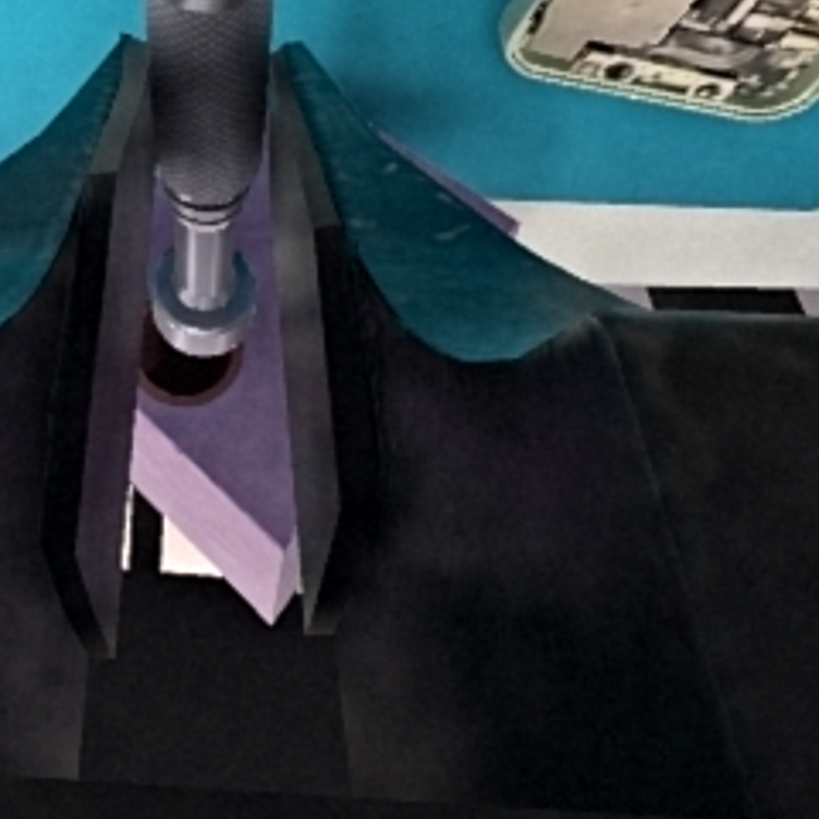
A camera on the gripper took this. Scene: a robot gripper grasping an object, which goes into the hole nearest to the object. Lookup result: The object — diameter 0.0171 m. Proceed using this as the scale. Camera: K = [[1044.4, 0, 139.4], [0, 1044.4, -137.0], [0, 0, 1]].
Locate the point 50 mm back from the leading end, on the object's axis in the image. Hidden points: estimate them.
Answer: [206, 127]
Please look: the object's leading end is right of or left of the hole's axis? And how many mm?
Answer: right, 3 mm
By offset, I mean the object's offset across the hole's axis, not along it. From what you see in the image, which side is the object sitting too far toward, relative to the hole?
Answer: The right
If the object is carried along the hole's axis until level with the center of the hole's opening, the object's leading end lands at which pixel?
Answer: [202, 357]
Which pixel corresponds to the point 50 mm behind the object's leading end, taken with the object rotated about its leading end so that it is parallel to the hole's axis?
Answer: [206, 128]
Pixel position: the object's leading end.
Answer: [203, 308]
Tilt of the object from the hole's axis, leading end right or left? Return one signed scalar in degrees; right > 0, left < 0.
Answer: 0
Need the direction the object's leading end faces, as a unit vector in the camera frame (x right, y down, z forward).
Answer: [0.03, 0.77, 0.63]
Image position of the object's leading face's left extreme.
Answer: [152, 306]
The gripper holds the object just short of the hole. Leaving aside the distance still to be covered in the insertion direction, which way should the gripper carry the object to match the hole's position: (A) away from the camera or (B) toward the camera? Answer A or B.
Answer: A
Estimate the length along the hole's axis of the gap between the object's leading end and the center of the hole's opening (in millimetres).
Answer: 18 mm
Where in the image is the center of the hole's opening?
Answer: [184, 345]
